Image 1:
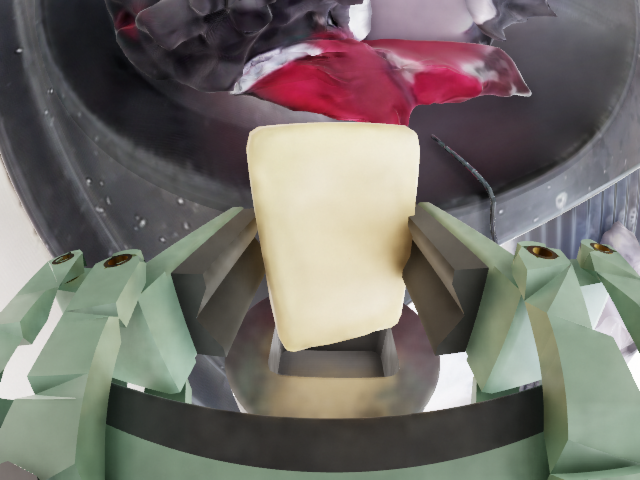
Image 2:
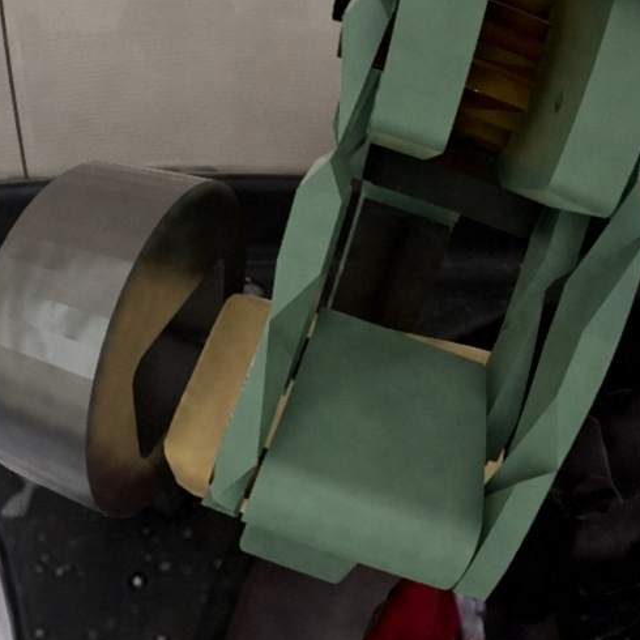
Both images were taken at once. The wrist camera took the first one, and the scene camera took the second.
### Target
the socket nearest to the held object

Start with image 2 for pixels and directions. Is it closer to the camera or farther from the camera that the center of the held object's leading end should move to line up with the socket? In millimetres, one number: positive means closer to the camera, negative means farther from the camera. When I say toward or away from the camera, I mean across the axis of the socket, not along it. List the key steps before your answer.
Image 2: leading end at (199, 390), socket at (184, 355)
Image 1: leading end at (334, 318), socket at (333, 343)
Let g be the gap along the axis, d the offset away from image 2's camera, and s the offset downward in image 2
s ≈ 6.8 mm
In image 2 it looks 6.0 mm out along the axis: 0.95 g + 0.32 d - 0.01 s = 6.0
In image 1 it looks -0.5 mm across the axis (right is positive): -0.72 d + 0.69 s = -0.5
Solving: g = 4.0 mm, d = 7.2 mm
So: 7.2

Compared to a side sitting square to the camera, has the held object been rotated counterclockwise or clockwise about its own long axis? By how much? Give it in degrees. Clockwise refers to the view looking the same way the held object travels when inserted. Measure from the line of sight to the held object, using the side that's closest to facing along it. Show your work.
Across its leading end, its midline runs from (166, 467) to (228, 321)
Square to the camera, that would run from (174, 472) to (223, 307)
So it's rolled about 24° clockwise
So: 24° clockwise

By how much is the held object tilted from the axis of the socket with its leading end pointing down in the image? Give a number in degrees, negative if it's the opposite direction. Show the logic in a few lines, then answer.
Leading end at (199, 390)
50 mm back along its center line: (398, 446)
If it were straight, that would be at (396, 454)
The difference has a component of 7.7 px up in the image
At about 4.34 px/mm, that's 7.7 / 4.34 = 1.8 mm
Its rear end leans asin(1.8 / 50) = 2° that way, so its leading end points down in the image
So: 2

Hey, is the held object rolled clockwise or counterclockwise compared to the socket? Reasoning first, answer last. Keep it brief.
Across its leading end, its midline runs from (166, 467) to (228, 321)
Matched to the socket, that would run from (163, 454) to (228, 337)
So it's rolled about 17° counterclockwise
So: Counterclockwise

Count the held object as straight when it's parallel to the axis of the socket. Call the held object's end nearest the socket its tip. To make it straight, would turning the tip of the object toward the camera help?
No

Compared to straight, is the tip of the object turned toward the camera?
Yes

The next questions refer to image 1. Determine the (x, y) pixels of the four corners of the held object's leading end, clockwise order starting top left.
(275, 308), (369, 288), (398, 327), (287, 356)

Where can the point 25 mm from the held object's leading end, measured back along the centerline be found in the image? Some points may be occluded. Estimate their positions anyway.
(333, 265)

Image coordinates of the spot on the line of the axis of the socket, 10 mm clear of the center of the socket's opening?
(335, 325)

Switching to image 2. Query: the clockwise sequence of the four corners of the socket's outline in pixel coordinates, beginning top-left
(225, 249), (221, 345), (140, 468), (130, 370)

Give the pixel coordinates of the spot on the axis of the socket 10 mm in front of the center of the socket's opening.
(223, 368)

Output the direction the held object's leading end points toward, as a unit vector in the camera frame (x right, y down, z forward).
[-0.92, -0.25, 0.32]

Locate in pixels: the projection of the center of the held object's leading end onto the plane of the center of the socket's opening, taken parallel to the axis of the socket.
(184, 385)

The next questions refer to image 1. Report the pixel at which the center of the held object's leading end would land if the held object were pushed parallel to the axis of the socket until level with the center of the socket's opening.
(333, 325)
